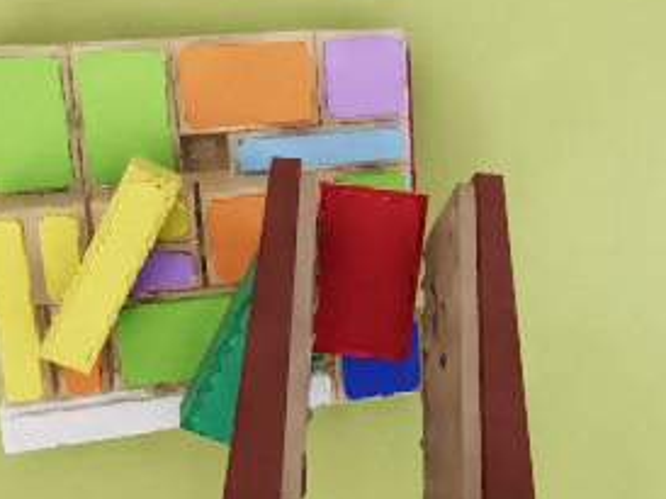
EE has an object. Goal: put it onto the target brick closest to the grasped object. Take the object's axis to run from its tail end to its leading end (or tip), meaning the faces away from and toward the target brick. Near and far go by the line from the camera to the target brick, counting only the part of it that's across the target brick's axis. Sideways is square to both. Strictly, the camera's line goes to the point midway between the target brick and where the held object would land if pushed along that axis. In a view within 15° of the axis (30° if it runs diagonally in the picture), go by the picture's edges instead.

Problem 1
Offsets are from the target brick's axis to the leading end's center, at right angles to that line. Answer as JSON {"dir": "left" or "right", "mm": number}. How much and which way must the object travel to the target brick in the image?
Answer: {"dir": "left", "mm": 18.0}
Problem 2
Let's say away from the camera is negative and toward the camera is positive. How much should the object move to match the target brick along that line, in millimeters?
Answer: -10.1 mm
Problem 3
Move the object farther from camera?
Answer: Yes
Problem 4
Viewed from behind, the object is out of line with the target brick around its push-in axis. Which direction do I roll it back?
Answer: Clockwise
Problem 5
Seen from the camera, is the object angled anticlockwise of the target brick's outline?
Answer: Yes
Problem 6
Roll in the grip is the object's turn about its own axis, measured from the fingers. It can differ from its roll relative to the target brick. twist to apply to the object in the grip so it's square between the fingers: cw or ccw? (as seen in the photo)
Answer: ccw
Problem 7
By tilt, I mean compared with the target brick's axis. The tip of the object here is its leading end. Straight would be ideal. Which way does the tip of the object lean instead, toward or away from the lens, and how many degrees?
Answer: Away from the lens, 10°
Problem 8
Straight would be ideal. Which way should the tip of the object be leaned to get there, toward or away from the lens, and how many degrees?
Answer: Toward the lens, 10°
